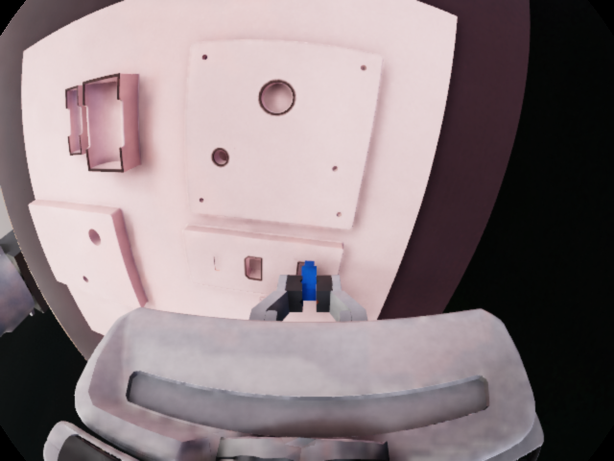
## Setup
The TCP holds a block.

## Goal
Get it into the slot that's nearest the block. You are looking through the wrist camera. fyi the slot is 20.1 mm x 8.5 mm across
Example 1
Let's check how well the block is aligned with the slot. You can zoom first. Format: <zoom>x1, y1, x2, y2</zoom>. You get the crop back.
<zoom>260, 210, 360, 310</zoom>
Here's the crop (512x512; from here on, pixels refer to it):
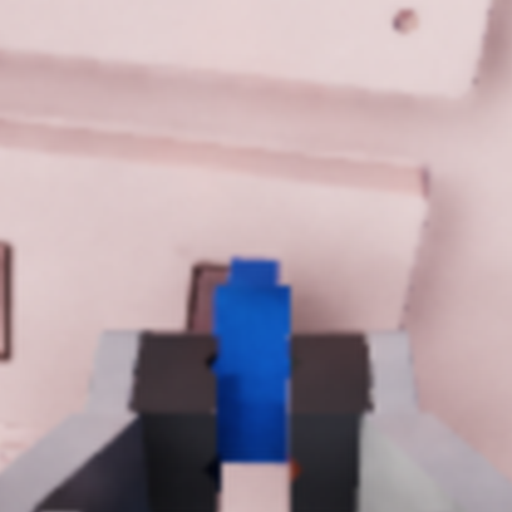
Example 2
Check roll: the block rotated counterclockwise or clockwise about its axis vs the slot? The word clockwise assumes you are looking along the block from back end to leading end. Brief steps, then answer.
Across its leading end, its midline runs from (231, 314) to (279, 314)
Matched to the slot, that would run from (231, 311) to (279, 317)
So it's rolled about 8° counterclockwise
Answer: Counterclockwise
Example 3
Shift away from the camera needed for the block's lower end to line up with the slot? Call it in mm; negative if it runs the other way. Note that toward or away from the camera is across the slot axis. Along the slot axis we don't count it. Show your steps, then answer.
Leading end at (255, 314), slot at (222, 328)
Gap along the axis ≈ 8.4 mm
Pushed straight in, it lands at (255, 276)
Its miss has a component of 52.6 px toward the camera
Scale that way ≈ 5.6 px/mm
Offset = 52.6 / 5.6 = 9.4 mm
Answer: 9.4
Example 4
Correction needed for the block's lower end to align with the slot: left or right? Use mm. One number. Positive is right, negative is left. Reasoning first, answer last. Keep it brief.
Leading end at (255, 314), slot at (222, 328)
Gap along the axis ≈ 8.4 mm
Pushed straight in, it lands at (255, 276)
Its miss has a component of 31.7 px right
Scale that way ≈ 7.11 px/mm
Offset = 31.7 / 7.11 = 4.5 mm
Answer: -4.5
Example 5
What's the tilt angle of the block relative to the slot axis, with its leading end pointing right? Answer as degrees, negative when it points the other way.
1
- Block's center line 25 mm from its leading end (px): (251, 432)
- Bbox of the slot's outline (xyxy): [186, 269, 261, 383]
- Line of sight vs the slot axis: 39 degrees
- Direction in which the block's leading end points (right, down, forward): [0.03, -0.41, 0.91]
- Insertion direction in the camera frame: [0.01, -0.48, 0.88]
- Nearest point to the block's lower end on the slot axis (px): (221, 366)
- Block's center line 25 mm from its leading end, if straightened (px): (254, 444)
